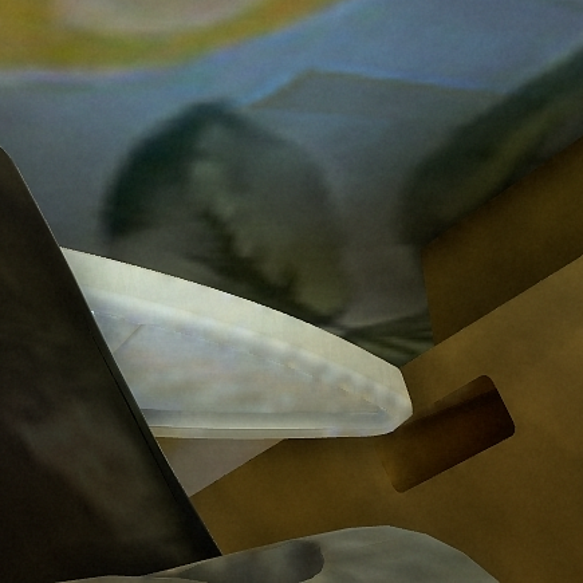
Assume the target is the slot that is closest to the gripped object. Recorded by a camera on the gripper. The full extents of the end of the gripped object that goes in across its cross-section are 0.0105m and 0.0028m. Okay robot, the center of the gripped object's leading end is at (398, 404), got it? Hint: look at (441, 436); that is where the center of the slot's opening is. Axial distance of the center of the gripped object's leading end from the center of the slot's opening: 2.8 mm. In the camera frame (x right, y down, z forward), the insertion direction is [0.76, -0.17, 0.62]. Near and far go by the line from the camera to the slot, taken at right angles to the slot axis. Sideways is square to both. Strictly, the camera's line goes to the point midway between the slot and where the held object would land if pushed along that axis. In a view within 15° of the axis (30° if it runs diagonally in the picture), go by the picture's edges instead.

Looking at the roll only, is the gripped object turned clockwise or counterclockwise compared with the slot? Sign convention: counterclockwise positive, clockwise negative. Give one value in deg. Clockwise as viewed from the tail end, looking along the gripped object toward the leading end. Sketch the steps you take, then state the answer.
Across its leading end, its midline runs from (392, 383) to (405, 424)
Matched to the slot, that would run from (394, 381) to (403, 426)
So it's rolled about 10° counterclockwise
Final answer: 10
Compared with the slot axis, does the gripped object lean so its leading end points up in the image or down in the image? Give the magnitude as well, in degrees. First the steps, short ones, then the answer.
Leading end at (398, 404)
10 mm back along its center line: (264, 380)
If it were straight, that would be at (274, 451)
The difference has a component of 69.9 px up in the image
At about 18.52 px/mm, that's 69.9 / 18.52 = 3.8 mm
Its tail end leans asin(3.8 / 10) = 22° that way, so its leading end points down in the image
Final answer: Down, 22°
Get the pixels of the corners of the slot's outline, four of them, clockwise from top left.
(370, 439), (488, 371), (518, 432), (397, 495)
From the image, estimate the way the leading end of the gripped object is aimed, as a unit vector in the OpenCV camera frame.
[0.81, 0.21, 0.55]
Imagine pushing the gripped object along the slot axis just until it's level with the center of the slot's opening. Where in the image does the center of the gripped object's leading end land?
(431, 391)
